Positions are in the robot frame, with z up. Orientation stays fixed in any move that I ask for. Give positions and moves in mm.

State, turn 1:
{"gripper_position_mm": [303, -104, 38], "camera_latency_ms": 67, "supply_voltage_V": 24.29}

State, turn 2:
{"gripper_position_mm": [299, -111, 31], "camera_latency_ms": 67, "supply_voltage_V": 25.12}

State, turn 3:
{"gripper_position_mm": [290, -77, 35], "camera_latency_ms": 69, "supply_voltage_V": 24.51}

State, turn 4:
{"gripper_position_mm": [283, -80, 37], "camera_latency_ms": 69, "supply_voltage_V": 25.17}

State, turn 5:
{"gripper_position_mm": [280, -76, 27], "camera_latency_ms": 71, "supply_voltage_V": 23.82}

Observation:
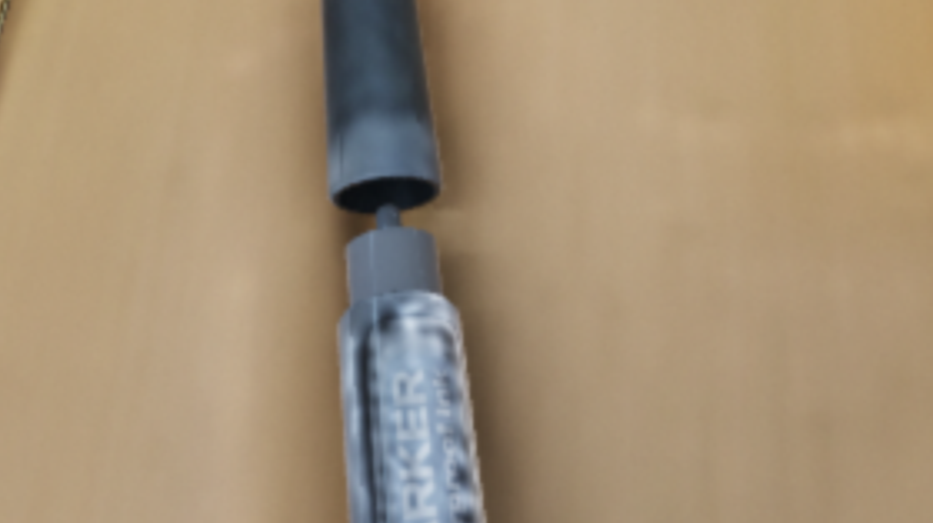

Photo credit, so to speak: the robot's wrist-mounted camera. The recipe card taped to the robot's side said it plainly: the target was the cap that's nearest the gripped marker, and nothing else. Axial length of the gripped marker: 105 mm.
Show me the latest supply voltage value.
23.82 V

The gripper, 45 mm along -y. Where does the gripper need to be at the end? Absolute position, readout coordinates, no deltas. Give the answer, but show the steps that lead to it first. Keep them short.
Now at [280, -76, 27]
Move by [0, -45, 0]
x: 280 + 0 = 280
y: -76 - 45 = -121
z: 27 + 0 = 27
Final answer: [280, -121, 27]

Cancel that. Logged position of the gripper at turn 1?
[303, -104, 38]
